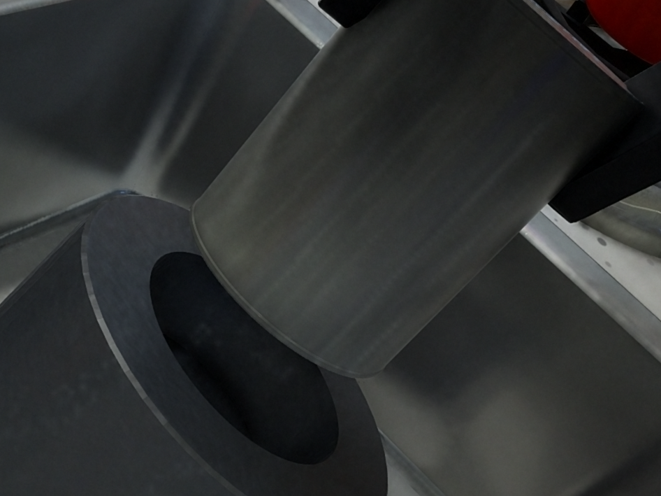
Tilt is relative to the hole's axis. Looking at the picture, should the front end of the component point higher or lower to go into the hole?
higher
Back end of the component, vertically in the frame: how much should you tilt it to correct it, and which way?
7°, down
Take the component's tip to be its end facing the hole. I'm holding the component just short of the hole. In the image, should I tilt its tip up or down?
Up
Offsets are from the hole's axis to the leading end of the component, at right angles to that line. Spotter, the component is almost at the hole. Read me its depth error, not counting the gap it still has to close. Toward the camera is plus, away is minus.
-2.3 mm
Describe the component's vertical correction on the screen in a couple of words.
Move it down
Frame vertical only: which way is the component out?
Toward the top
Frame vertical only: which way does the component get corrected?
Toward the bottom
